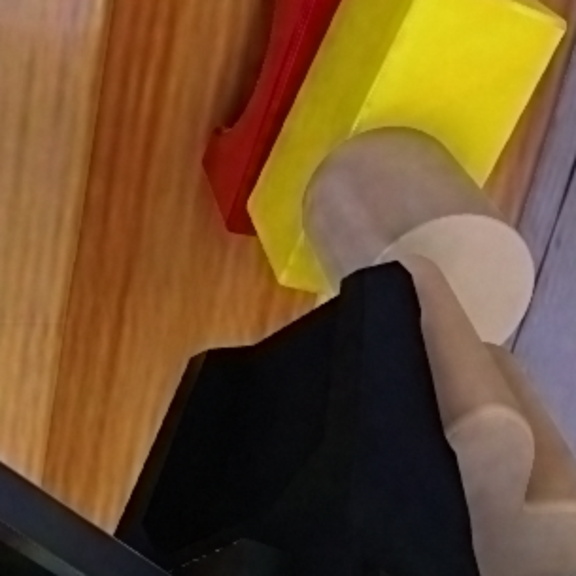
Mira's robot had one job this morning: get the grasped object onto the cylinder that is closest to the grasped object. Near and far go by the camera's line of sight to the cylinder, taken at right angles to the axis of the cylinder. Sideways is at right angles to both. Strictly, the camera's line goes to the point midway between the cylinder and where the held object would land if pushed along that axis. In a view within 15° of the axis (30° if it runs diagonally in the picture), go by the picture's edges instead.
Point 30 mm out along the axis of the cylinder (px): (542, 445)
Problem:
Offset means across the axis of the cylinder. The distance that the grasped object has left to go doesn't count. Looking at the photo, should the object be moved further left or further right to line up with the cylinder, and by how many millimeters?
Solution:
Further right, 12 mm
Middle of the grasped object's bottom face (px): (384, 382)
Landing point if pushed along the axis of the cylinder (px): (319, 253)
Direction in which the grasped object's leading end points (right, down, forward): [-0.26, -0.39, 0.88]
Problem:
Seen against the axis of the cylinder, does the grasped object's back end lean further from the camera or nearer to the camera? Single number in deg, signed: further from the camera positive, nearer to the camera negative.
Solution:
-2
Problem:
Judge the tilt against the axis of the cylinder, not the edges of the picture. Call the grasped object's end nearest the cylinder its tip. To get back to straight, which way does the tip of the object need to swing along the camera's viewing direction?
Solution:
Toward the camera
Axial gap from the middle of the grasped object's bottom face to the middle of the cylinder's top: 27 mm
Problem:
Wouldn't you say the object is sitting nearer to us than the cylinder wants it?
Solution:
Yes
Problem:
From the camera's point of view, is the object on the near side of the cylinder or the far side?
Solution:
The near side.
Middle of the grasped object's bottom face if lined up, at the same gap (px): (530, 427)
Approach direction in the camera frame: [-0.32, -0.39, 0.86]
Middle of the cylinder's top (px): (447, 300)
